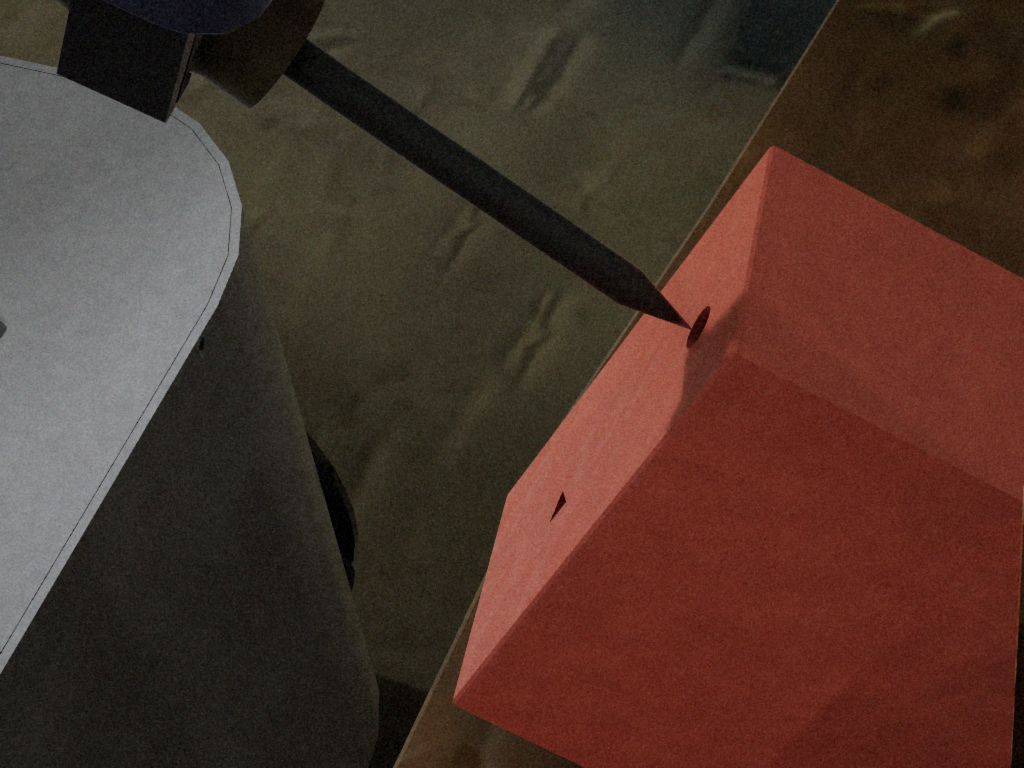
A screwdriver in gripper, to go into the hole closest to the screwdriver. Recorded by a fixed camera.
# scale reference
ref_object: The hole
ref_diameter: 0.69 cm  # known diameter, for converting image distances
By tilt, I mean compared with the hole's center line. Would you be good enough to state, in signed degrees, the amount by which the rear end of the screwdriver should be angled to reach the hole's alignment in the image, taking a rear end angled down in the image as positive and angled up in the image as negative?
+7°
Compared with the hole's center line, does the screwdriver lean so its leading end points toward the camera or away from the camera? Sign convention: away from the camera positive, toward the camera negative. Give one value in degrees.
7
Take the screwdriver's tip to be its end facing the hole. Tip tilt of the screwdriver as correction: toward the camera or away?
As correction, the tip should be tilted 7° toward the camera.
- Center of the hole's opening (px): (698, 327)
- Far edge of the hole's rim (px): (693, 324)
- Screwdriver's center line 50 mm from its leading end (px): (413, 139)
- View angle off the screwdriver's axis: 70°
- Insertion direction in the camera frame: [0.88, 0.44, 0.18]
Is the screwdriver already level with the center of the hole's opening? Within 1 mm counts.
Yes
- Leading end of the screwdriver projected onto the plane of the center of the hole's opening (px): (696, 332)
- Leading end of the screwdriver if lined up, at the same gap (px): (696, 326)
